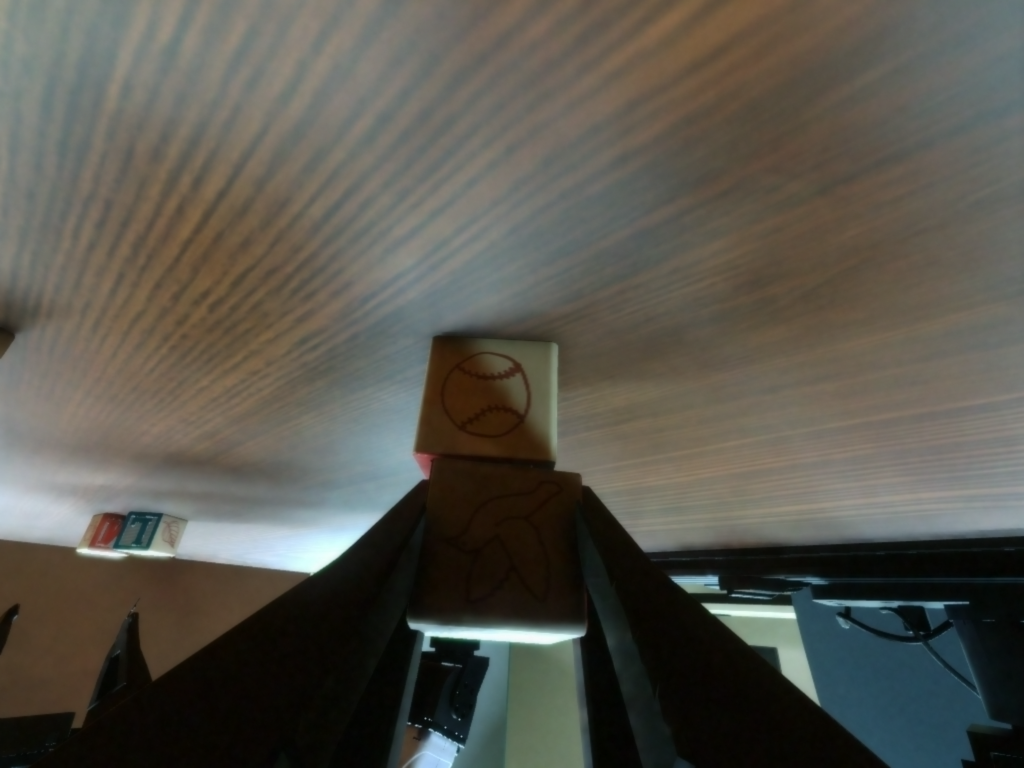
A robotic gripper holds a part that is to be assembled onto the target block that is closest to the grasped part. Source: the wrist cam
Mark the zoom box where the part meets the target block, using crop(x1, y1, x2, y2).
crop(330, 370, 700, 740)
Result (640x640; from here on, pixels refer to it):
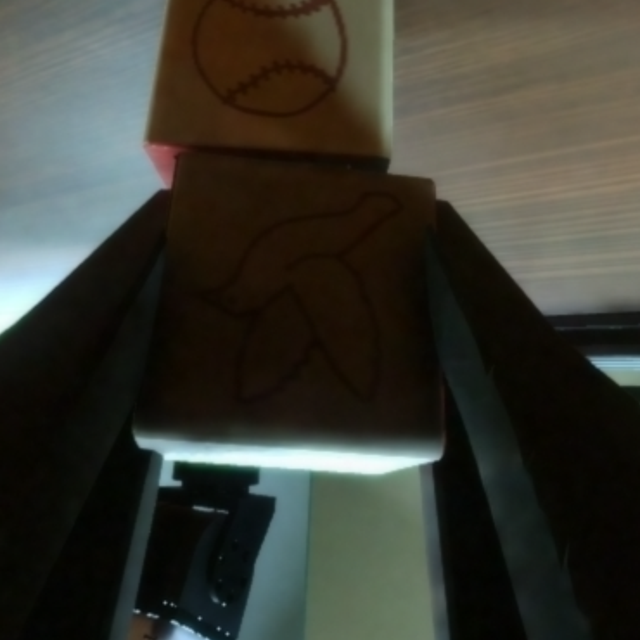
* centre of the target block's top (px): [270, 186]
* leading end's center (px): [293, 203]
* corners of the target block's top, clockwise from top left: [136, 144], [394, 159], [374, 219], [175, 207]
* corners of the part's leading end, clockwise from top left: [177, 145], [436, 173], [381, 248], [177, 228]
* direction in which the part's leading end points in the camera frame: [0.05, -0.83, 0.55]
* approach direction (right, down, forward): [0.06, -0.88, 0.46]
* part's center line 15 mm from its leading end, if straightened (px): [284, 324]
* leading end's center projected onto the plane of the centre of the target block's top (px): [294, 187]

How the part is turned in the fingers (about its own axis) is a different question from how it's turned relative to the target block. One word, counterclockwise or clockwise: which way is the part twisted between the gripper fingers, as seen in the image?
clockwise

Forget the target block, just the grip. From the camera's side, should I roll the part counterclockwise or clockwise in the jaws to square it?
counterclockwise

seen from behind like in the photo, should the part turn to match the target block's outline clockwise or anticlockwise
anticlockwise

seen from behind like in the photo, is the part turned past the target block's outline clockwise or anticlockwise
clockwise

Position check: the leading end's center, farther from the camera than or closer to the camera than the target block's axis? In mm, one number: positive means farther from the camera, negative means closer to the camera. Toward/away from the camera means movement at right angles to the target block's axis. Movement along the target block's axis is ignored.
-0.2

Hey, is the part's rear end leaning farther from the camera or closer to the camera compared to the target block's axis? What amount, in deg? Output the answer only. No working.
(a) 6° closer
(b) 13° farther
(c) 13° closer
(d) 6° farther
a

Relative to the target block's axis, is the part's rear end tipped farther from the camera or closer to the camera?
closer
